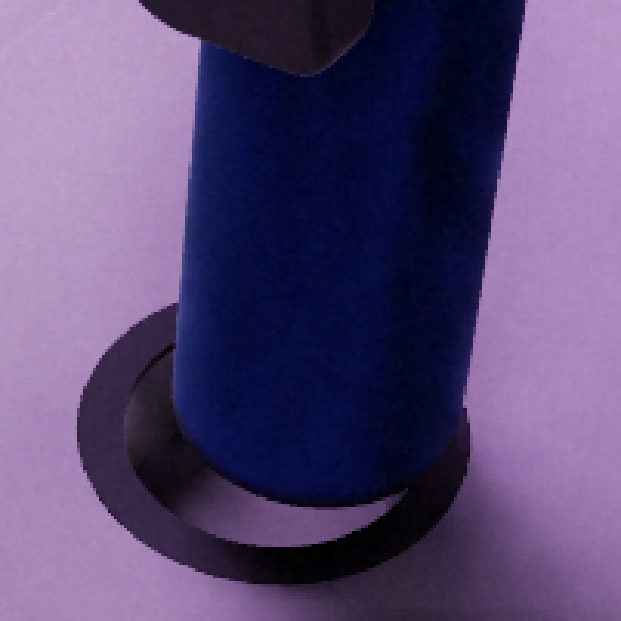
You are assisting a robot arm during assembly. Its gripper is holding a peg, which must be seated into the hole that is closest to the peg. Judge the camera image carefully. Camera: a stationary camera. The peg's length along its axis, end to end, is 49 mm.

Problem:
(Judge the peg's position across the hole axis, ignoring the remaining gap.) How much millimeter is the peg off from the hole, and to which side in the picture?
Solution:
2 mm to the right
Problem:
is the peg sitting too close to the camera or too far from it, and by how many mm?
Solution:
too close to the camera, 2 mm
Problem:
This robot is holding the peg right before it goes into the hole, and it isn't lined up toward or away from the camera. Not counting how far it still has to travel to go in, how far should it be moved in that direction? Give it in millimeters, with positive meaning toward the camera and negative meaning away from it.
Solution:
-2 mm
